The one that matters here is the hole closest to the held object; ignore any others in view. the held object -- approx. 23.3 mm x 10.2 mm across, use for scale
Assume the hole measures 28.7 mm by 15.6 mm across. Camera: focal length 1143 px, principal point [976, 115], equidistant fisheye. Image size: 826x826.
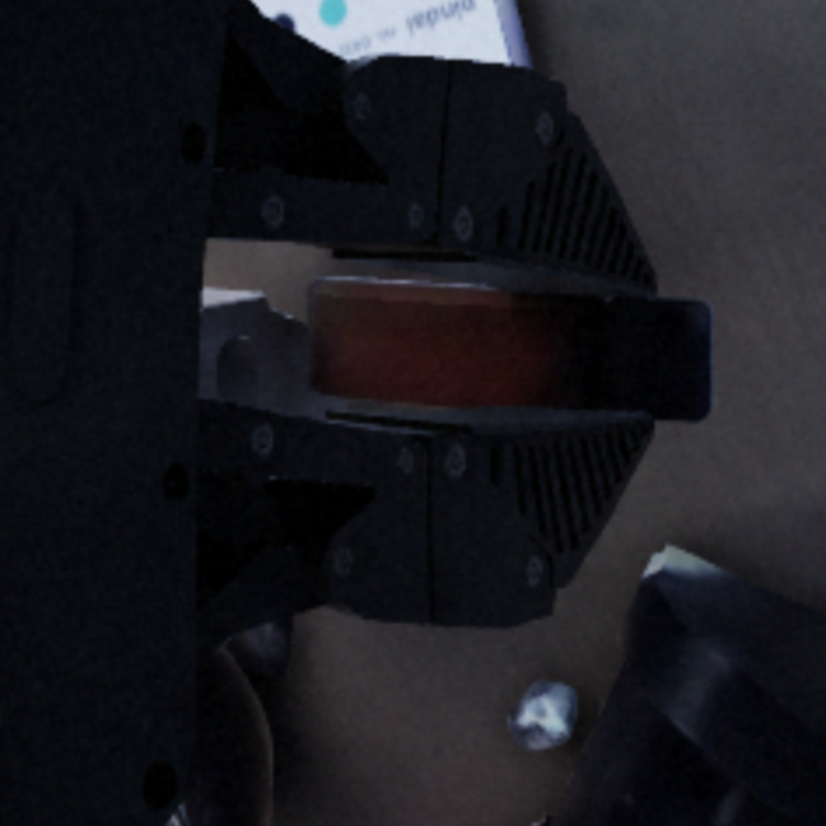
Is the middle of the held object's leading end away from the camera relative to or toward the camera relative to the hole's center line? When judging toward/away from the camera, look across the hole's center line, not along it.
away
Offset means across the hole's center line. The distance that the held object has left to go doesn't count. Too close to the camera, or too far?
Too far.
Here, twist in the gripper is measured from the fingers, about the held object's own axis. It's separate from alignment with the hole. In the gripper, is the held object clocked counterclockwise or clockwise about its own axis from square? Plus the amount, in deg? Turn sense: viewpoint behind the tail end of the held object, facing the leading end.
counterclockwise, 8°
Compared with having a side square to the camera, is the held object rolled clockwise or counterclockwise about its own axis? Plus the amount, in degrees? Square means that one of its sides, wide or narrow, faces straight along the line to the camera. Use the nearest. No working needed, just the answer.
counterclockwise, 8°
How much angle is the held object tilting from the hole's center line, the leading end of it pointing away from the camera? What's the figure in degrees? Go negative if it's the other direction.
3
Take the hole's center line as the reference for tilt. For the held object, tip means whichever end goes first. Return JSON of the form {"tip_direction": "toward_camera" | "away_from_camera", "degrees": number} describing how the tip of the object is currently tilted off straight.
{"tip_direction": "away_from_camera", "degrees": 3}
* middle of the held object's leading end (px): [313, 335]
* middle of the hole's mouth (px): [239, 415]
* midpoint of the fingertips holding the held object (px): [585, 352]
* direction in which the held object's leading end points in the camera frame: [-1.00, -0.02, -0.07]
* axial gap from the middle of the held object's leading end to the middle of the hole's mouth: 0.0062 m
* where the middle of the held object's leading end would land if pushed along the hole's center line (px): [287, 332]
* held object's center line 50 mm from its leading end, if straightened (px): [550, 354]
